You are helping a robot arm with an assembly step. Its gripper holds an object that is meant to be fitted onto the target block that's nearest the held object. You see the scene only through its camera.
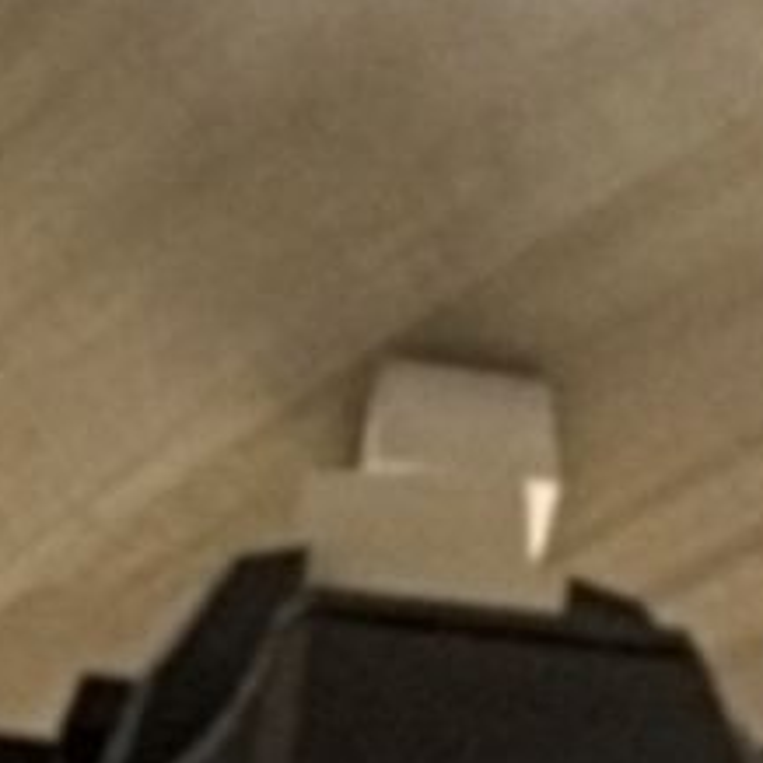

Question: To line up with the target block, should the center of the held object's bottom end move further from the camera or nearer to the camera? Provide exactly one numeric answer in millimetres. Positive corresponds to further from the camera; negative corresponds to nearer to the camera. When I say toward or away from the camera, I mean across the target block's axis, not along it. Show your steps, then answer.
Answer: Leading end at [419, 553], target block at [450, 542]
Gap along the axis ≈ 21.9 mm
Pushed straight on, it lands at [422, 453]
Its miss has a component of 88.1 px nearer to the camera
Scale that way ≈ 5.2 px/mm
Offset = 88.1 / 5.2 = 16.9 mm
Final answer: 16.9
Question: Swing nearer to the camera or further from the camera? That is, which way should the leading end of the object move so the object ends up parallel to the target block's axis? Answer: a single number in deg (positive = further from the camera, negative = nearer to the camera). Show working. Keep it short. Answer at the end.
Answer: If it were straight, the object would be seen about 41° from end-on
It's seen about 40° from end-on
Its tail end leans 41 - 40 = 1° nearer to the camera, so its leading end points further from the camera
Final answer: -1
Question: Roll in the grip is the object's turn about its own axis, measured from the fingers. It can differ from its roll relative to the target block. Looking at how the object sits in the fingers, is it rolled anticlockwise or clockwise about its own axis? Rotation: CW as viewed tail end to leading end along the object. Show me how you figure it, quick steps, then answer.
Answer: Across its leading end, its midline runs from [314, 555] to [526, 551]
Square in the fingers, that would run from [314, 540] to [524, 566]
So it's rolled about 10° anticlockwise
Final answer: Anticlockwise
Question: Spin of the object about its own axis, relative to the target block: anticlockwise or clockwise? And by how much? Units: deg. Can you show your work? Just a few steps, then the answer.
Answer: Across its leading end, its midline runs from [314, 555] to [526, 551]
Matched to the target block, that would run from [314, 538] to [523, 568]
So it's rolled about 12° anticlockwise
Final answer: 12° anticlockwise
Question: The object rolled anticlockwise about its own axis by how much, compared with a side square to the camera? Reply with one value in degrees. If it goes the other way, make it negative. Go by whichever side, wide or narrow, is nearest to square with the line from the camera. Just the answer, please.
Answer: 4
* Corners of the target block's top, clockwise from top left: [372, 457], [560, 484], [520, 618], [348, 596]
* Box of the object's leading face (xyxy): [303, 466, 527, 631]
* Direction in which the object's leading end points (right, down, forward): [0.02, -0.69, 0.72]
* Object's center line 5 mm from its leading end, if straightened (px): [419, 578]
